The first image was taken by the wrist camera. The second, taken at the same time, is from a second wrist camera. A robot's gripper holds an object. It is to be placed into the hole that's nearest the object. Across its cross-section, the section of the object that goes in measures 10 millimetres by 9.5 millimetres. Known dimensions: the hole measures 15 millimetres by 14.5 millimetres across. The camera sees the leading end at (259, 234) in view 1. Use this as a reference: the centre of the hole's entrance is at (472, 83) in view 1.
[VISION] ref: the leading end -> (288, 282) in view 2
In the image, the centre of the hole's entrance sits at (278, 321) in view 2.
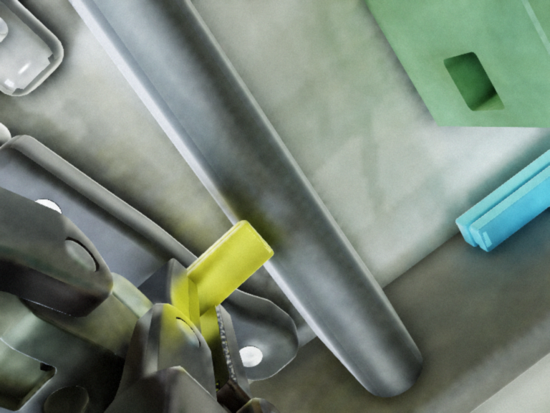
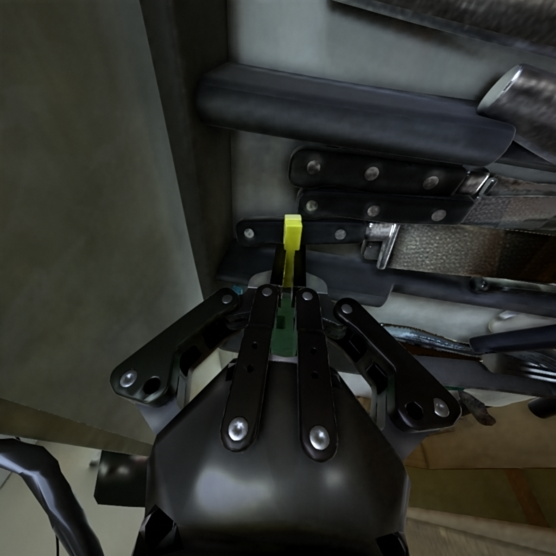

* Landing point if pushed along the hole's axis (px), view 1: (473, 83)
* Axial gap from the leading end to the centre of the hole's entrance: 59.0 mm
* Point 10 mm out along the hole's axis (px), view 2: (279, 316)
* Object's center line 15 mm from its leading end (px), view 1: (209, 279)

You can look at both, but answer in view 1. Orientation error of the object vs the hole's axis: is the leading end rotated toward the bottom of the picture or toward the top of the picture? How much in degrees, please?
Up, 7°

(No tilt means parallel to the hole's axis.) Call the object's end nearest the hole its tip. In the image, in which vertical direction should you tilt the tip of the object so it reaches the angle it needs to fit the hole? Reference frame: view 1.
Down
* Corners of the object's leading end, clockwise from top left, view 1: (243, 216), (270, 246), (276, 253), (246, 221)

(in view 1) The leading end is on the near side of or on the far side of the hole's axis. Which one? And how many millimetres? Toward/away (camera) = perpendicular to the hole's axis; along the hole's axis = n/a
Near side, 0.3 mm

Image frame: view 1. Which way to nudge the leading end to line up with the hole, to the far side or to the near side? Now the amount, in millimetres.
Far side, 0.3 mm
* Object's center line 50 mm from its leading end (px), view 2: (292, 229)

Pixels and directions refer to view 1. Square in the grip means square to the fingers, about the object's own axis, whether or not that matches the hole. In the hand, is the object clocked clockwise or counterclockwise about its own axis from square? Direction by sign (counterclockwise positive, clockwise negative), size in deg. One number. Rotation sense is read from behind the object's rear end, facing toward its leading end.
+8
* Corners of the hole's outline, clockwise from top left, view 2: (271, 314), (285, 315), (285, 329), (270, 328)
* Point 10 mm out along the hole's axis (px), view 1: (436, 108)
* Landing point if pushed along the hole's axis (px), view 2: (278, 322)

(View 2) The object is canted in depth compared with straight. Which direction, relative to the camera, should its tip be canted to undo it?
Toward the camera

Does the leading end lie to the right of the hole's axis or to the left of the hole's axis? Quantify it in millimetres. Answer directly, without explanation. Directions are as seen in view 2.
Right, 0.1 mm
